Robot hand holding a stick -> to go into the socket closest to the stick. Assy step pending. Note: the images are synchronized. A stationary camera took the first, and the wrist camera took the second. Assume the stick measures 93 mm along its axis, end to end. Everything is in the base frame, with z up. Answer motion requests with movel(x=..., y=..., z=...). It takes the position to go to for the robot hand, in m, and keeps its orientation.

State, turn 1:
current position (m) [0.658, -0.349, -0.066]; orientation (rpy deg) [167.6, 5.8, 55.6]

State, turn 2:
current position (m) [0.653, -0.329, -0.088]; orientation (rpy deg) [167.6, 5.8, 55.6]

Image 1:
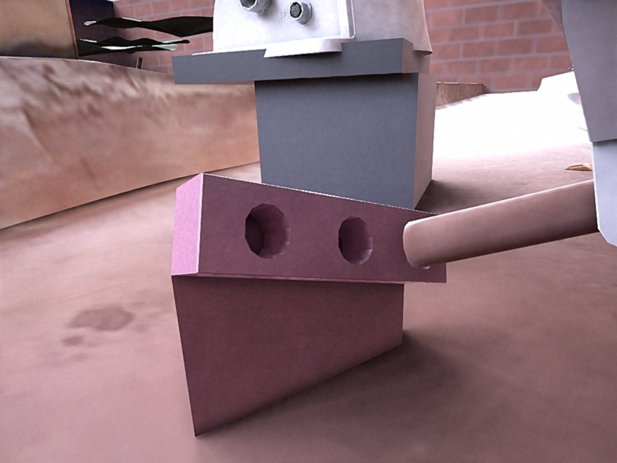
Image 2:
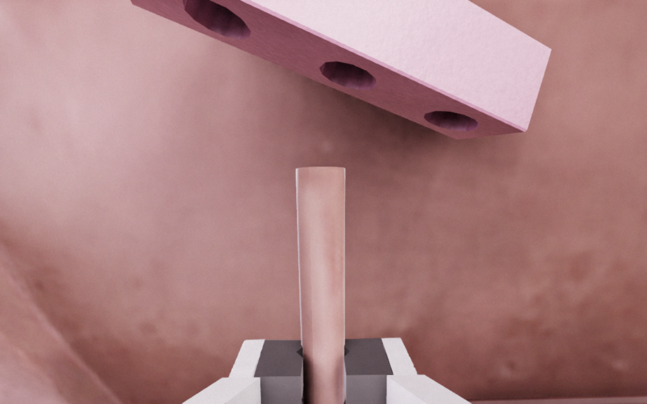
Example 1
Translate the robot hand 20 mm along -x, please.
movel(x=0.633, y=-0.329, z=-0.088)

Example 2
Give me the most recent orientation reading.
[167.6, 5.8, 55.6]
